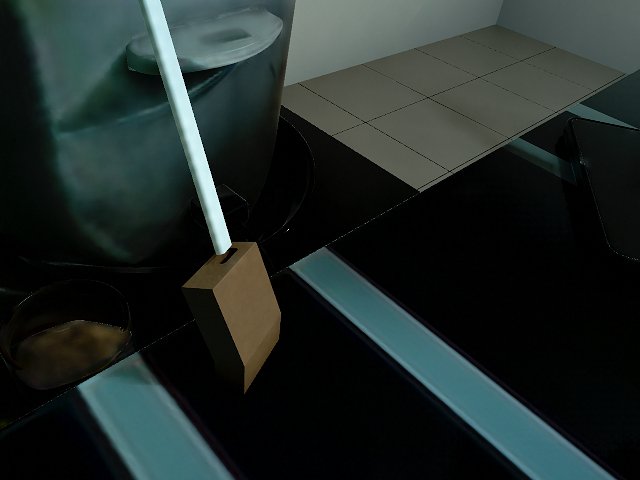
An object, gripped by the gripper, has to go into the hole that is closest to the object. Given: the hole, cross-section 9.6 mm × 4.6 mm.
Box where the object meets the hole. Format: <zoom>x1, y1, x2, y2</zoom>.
<zoom>170, 180, 300, 310</zoom>
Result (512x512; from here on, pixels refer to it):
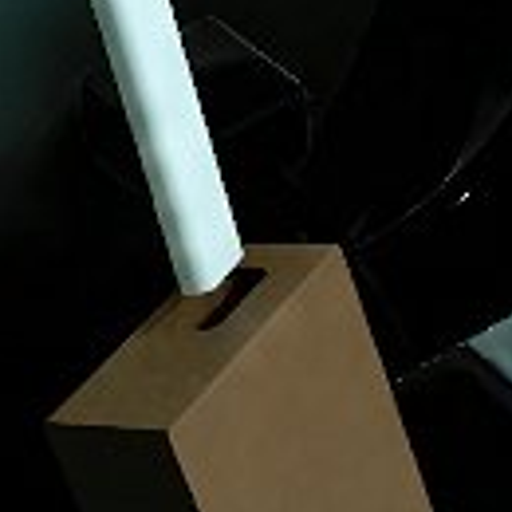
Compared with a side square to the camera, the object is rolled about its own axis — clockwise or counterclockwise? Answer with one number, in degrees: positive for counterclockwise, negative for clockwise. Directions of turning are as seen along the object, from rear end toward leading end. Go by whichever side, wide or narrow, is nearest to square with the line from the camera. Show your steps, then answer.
Across its leading end, its midline runs from [196, 274] to [229, 271]
Square to the camera, that would run from [195, 278] to [230, 267]
So it's rolled about 29° clockwise
So: -29
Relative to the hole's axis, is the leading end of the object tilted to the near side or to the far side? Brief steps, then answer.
If it were straight, the object would be seen about 64° from end-on
It's seen about 70° from end-on
Its rear end leans 70 - 64 = 6° to the far side, so its leading end points to the near side
So: Near side
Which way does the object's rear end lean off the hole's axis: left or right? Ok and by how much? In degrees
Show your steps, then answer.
Leading end at [213, 273]
20 mm back along its center line: [144, 43]
If it were straight, that would be at [128, 56]
The difference has a component of 18.9 px right
At about 13.07 px/mm, that's 18.9 / 13.07 = 1.4 mm
Its rear end leans asin(1.4 / 20) = 4° that way, so its leading end points left
So: Right, 4°
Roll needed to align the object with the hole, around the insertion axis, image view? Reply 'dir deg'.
cw 13
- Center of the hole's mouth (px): [221, 298]
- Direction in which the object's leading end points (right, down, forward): [0.20, 0.90, 0.38]
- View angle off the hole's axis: 63°
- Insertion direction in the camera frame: [0.23, 0.85, 0.48]
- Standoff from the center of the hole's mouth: 2.7 mm
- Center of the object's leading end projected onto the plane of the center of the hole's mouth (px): [223, 300]
